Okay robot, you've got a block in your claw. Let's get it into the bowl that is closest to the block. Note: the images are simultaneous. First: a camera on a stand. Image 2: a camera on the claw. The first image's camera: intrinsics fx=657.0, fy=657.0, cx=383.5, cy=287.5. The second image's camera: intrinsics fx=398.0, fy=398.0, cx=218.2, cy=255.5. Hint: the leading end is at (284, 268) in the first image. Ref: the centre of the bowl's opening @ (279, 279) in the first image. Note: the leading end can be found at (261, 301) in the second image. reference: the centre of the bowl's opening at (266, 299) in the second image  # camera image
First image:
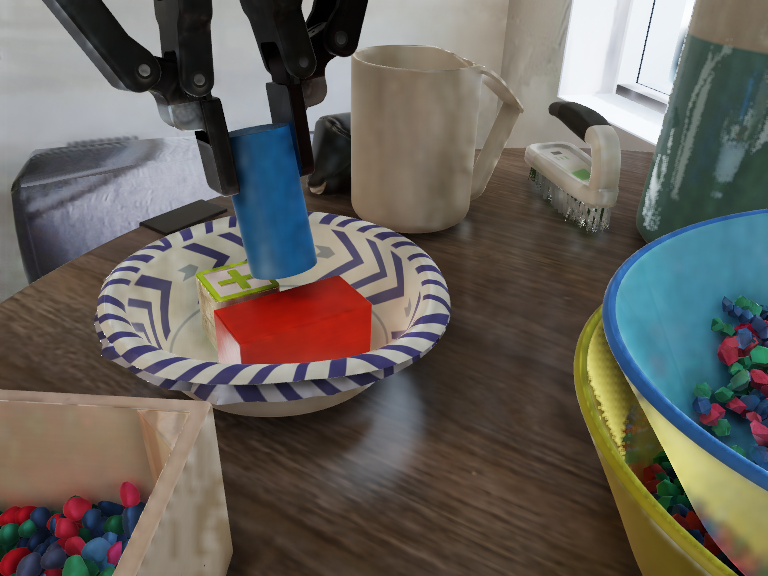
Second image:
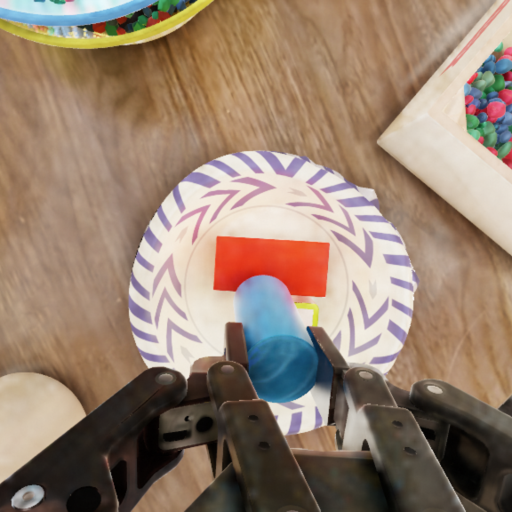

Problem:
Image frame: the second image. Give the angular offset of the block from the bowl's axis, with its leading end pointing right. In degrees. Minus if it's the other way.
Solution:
-3
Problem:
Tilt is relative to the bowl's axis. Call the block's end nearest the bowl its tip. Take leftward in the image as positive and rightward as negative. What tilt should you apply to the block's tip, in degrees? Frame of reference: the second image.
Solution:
-3°
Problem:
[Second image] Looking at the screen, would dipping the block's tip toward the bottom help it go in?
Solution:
Yes
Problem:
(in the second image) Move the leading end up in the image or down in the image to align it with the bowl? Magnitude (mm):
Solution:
0.4 mm up
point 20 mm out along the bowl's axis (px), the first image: (277, 238)
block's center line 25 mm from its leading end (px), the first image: (271, 212)
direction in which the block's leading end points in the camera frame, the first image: [0.16, 0.92, 0.35]
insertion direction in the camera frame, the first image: [-0.03, 0.86, 0.51]
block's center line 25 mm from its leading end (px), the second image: (268, 325)
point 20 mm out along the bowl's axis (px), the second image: (269, 306)
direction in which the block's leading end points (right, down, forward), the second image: [-0.01, -0.31, 0.95]
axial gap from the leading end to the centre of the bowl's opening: 4.7 mm
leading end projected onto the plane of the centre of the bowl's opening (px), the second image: (261, 299)
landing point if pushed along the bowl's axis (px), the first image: (284, 277)
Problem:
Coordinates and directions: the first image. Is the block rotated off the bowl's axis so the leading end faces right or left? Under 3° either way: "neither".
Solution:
right
